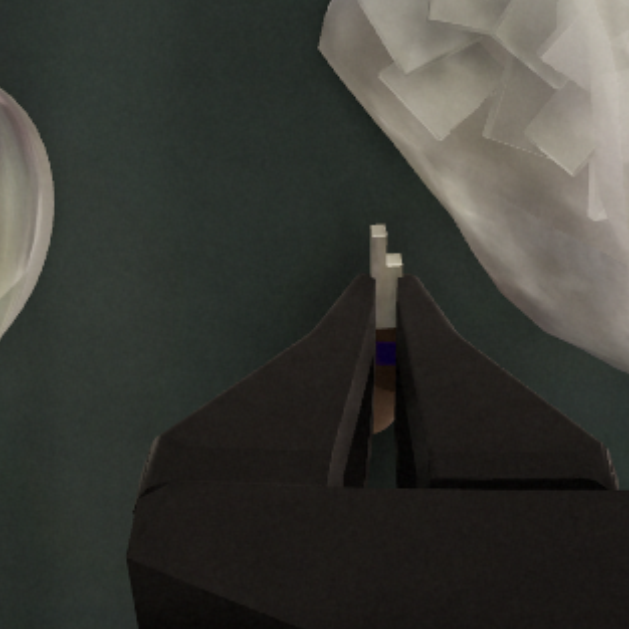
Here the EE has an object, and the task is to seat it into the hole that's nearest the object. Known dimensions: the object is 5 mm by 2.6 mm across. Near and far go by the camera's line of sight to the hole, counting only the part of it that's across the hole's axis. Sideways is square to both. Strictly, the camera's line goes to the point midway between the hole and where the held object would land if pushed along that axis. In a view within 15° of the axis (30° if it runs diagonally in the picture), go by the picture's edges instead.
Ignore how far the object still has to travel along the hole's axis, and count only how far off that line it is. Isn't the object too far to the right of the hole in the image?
No

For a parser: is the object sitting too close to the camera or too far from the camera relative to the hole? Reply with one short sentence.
It is too far from the camera.

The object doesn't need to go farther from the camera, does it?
No, it doesn't.

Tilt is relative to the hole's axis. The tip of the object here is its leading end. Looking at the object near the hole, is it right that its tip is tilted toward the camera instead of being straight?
Yes

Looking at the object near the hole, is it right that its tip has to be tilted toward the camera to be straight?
No

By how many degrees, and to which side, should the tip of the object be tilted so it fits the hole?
20.7° to the left

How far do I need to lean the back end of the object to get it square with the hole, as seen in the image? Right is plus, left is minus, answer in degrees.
20.7°
